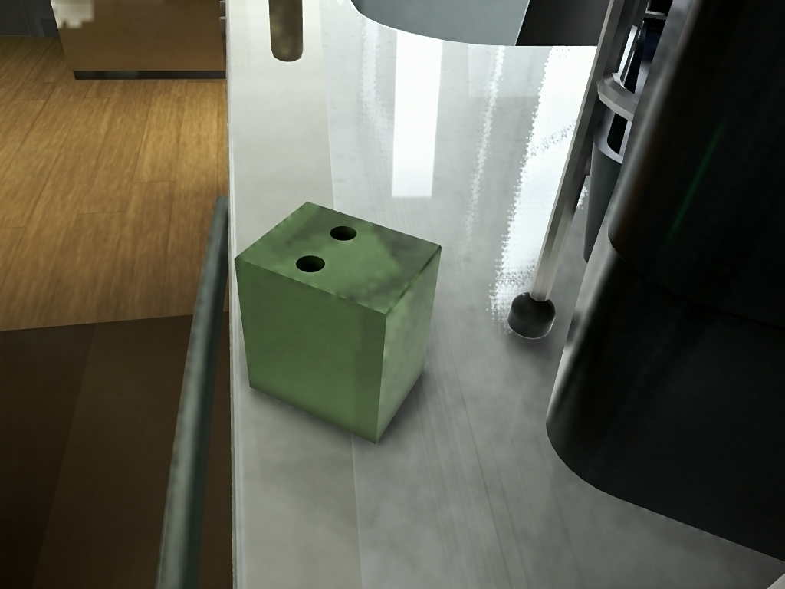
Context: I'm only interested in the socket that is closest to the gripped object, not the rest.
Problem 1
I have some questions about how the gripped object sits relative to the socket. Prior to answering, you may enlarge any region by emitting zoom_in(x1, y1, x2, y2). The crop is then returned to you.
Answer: zoom_in(100, 0, 470, 370)
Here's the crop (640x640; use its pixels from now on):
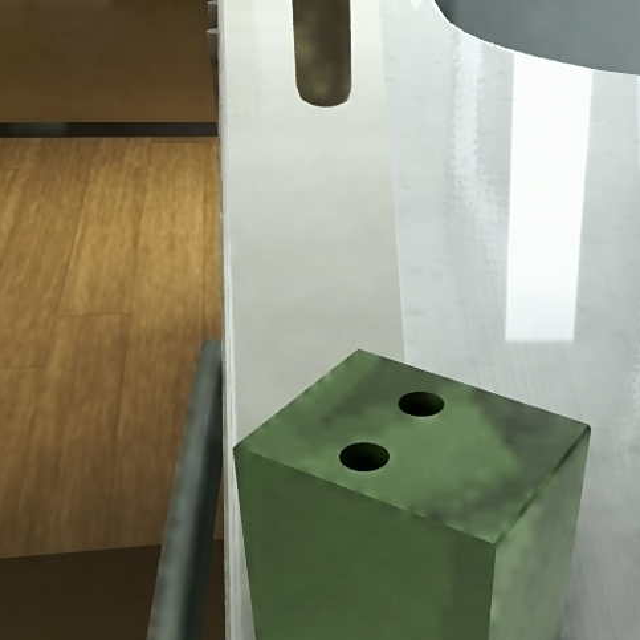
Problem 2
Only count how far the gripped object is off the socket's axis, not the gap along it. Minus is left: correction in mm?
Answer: 3.4 mm
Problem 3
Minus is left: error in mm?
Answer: -3.4 mm
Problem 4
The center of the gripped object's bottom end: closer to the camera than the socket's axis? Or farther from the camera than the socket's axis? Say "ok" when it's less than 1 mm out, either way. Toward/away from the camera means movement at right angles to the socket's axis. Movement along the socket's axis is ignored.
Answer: Farther
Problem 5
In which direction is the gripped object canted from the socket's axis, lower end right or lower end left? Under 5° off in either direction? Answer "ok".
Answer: ok
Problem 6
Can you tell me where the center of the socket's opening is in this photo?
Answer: x=364, y=456
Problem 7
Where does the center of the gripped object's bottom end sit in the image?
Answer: x=324, y=101
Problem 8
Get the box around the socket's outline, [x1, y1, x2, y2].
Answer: [339, 442, 389, 471]
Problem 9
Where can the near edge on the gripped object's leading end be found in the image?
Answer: x=324, y=110
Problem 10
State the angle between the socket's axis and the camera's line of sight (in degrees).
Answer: 54°
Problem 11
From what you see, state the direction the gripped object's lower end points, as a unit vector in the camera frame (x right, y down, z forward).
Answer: [-0.08, 0.77, 0.63]
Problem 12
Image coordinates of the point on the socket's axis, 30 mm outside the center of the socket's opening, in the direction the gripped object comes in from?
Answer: x=359, y=246
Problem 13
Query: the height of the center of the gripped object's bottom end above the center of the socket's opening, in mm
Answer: 45.5 mm
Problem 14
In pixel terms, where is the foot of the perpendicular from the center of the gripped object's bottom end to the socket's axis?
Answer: x=357, y=108
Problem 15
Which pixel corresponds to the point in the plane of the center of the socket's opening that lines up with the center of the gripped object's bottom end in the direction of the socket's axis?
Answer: x=338, y=448
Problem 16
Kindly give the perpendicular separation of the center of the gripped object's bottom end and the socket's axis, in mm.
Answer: 3.9 mm
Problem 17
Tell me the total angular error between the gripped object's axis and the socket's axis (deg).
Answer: 1°
